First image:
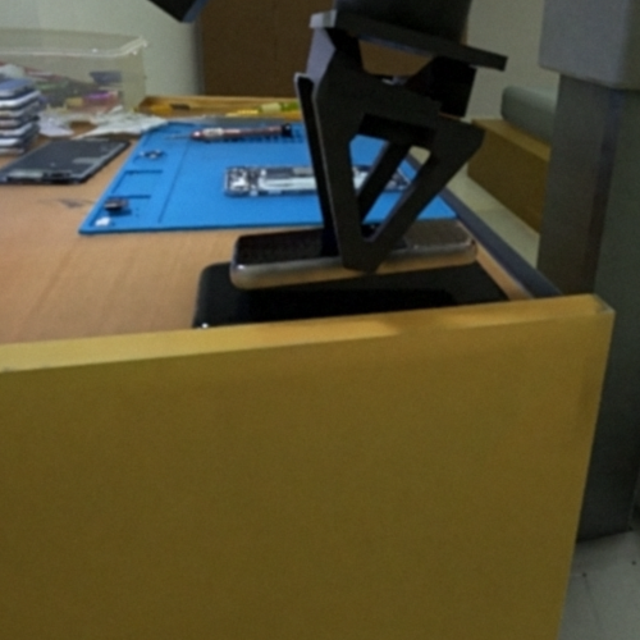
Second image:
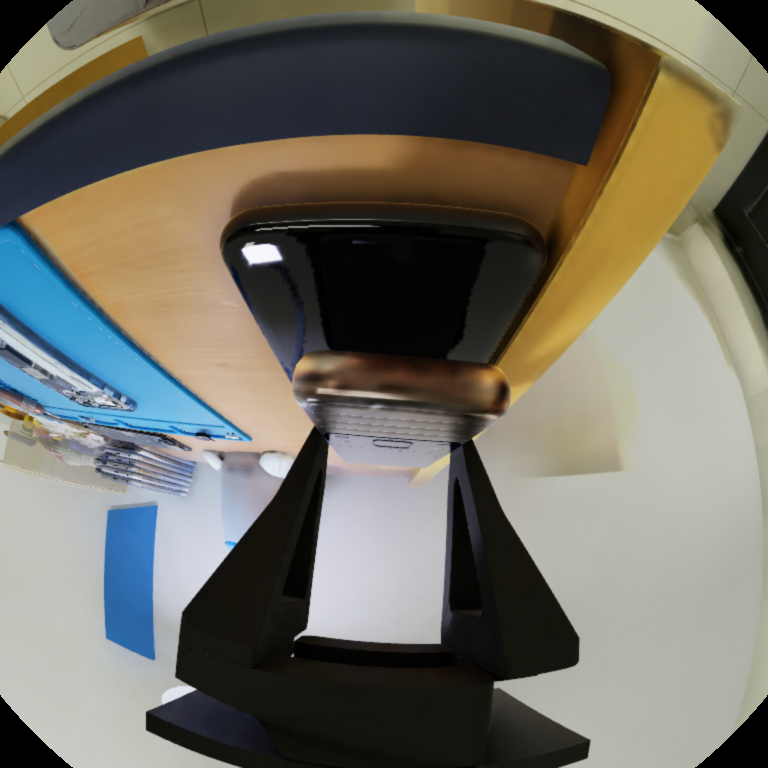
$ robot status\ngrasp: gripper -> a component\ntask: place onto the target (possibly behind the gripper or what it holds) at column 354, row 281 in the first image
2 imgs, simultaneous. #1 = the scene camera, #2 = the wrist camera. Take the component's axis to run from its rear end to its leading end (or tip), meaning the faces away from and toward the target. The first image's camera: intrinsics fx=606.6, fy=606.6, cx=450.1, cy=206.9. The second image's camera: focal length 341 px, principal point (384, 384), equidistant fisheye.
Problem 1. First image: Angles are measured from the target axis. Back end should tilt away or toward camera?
toward
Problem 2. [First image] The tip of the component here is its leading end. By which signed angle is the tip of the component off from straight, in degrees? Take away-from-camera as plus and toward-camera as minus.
-2°
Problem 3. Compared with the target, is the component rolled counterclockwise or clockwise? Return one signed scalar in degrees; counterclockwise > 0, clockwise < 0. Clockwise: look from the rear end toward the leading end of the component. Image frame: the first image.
-1
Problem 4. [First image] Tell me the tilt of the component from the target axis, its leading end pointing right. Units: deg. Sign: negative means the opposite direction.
4
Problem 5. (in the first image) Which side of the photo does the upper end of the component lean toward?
The left.
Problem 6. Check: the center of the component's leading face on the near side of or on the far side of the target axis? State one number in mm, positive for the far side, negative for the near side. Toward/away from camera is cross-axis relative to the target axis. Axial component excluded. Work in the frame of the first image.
-4.4
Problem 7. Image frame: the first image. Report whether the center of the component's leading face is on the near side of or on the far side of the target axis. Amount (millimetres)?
4.4 mm to the near side
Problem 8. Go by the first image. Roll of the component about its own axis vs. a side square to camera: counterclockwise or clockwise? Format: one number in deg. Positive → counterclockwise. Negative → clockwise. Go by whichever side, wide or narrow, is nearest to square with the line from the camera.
7
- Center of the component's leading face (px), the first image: (356, 260)
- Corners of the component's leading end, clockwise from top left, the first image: (237, 256), (452, 234), (479, 264), (234, 292)
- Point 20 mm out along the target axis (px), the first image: (355, 242)
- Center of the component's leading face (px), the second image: (392, 417)
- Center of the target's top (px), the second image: (380, 382)
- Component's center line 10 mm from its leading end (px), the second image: (390, 446)
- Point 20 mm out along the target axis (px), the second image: (378, 437)
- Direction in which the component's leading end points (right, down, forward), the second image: [0.07, -0.94, 0.33]
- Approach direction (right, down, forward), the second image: [0.03, -0.92, 0.39]
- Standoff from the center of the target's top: 12.9 mm
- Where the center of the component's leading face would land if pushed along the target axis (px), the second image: (393, 382)
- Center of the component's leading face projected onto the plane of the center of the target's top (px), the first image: (356, 285)
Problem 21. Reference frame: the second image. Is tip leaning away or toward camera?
toward
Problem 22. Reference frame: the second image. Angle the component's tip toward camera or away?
away
